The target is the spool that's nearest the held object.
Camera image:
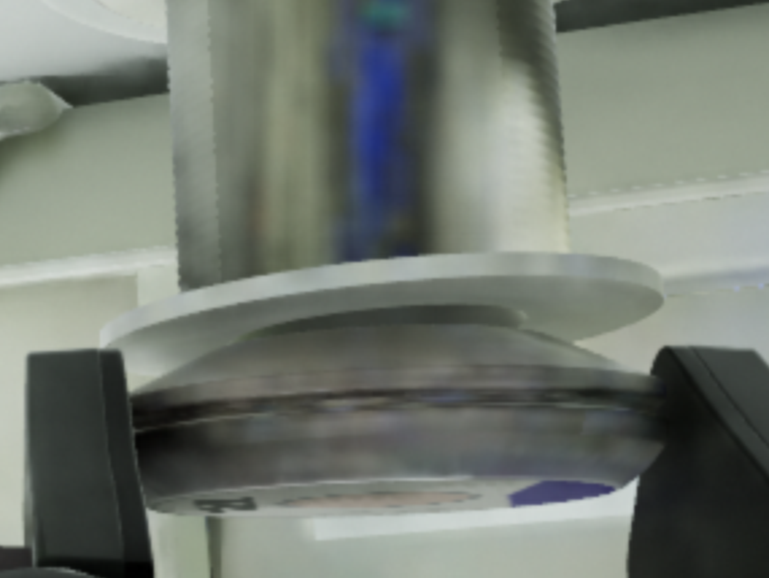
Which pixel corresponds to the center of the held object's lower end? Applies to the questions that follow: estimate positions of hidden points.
[377, 352]

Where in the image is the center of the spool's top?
[374, 335]

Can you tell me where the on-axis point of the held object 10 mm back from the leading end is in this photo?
[382, 483]

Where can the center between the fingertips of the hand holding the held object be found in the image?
[382, 465]

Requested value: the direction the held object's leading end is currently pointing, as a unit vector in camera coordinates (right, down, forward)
[-0.03, -1.00, 0.09]

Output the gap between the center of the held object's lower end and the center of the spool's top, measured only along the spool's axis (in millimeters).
1.7 mm

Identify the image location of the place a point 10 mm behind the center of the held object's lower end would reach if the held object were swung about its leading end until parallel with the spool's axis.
[386, 482]

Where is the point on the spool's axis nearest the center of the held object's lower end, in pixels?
[376, 358]

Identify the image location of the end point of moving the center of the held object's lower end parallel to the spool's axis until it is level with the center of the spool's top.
[375, 329]

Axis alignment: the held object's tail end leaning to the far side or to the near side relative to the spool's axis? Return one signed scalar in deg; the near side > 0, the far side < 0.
-1

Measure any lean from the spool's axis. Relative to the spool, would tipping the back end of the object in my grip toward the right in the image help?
Yes

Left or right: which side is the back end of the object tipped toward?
Left

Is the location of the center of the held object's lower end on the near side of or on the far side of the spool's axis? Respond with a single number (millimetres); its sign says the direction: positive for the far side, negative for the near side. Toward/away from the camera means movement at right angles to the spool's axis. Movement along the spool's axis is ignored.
-3.0

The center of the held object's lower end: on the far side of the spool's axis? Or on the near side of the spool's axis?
near side
